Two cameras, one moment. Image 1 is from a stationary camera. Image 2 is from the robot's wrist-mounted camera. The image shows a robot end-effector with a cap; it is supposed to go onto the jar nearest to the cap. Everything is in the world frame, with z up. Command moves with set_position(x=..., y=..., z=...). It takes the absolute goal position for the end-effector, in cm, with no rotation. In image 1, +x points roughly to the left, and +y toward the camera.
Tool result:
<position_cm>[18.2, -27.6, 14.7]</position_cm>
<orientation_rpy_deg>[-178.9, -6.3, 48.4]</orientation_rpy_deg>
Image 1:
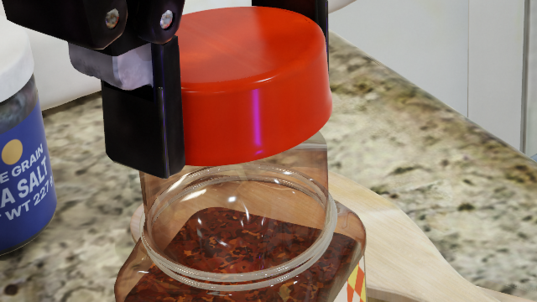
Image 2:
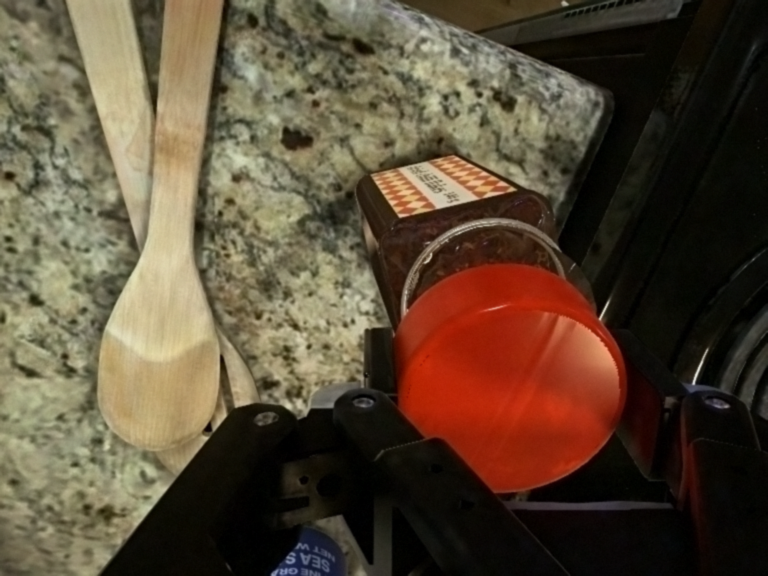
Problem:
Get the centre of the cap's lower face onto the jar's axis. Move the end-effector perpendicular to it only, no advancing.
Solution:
set_position(x=18.2, y=-26.8, z=14.7)
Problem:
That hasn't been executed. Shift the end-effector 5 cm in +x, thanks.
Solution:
set_position(x=23.2, y=-27.6, z=14.7)
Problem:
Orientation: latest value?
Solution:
[-178.9, -6.3, 48.4]
